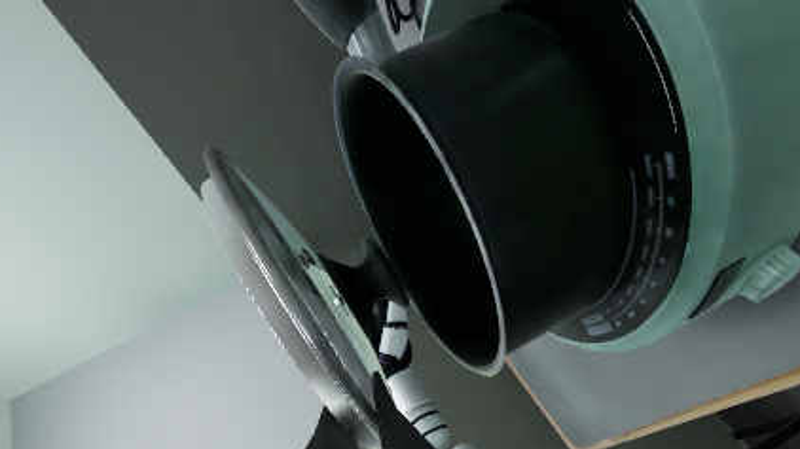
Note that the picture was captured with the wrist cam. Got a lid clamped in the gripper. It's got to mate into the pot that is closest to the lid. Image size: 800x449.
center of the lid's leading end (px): (392, 269)
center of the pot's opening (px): (412, 241)
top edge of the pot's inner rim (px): (342, 96)
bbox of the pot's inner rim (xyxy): [342, 74, 498, 365]
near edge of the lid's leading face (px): (397, 268)
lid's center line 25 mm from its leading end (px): (357, 291)
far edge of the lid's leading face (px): (388, 271)
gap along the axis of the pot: 19.3 mm
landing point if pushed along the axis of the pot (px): (420, 255)

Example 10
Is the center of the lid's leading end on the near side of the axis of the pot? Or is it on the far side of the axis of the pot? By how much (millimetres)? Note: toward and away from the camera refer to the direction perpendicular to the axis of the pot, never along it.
Hard to tell from this view: probably between 11.0 mm to the near side and 8.0 mm to the far side. I'd look again from closer, or from another side.

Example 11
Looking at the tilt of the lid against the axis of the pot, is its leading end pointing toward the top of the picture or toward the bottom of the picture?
up

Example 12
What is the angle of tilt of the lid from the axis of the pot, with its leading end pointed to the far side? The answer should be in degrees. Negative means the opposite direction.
-2

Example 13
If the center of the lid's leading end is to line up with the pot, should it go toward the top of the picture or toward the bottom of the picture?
up

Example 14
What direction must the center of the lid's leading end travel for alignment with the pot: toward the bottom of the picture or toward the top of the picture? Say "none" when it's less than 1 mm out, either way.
up
